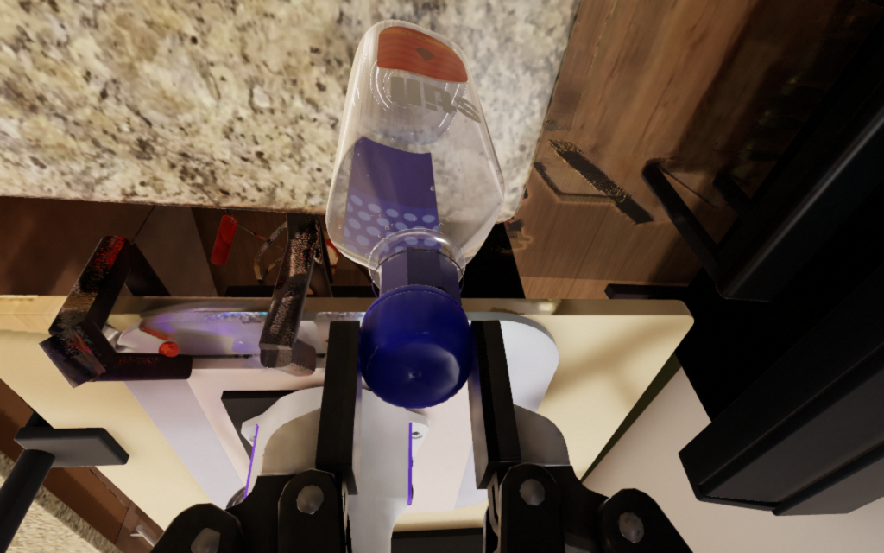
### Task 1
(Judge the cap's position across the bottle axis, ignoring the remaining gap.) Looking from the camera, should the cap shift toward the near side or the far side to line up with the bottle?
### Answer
Far side
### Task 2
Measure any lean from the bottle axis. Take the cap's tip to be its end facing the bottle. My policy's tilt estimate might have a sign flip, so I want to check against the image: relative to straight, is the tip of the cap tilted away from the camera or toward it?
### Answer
The tip is tilted away from the camera.
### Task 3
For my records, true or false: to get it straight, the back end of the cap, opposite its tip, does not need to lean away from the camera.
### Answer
False
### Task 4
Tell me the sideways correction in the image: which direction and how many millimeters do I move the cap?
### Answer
Right, 1.6 mm
